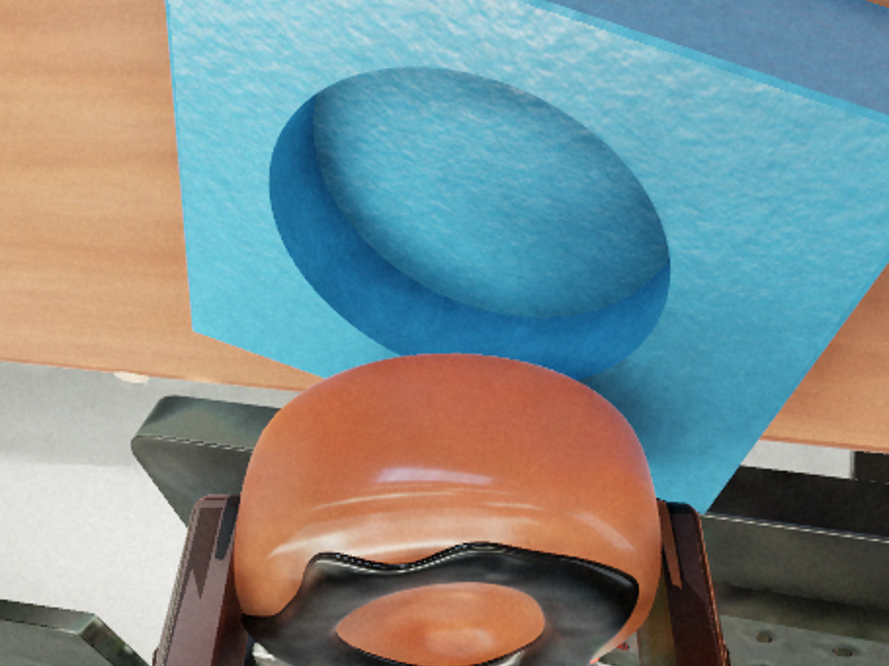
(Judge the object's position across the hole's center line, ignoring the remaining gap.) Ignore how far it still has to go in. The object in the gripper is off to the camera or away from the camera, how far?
Away from the camera, 25 mm.

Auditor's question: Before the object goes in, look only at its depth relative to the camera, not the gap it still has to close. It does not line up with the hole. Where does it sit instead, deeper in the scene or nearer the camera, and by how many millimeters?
Deeper in the scene, 25 mm

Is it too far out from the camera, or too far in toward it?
Too far out from the camera, 25 mm.

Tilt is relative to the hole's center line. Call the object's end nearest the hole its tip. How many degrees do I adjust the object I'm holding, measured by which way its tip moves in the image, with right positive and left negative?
17°

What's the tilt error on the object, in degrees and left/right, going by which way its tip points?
17° left

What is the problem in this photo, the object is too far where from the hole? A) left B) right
B
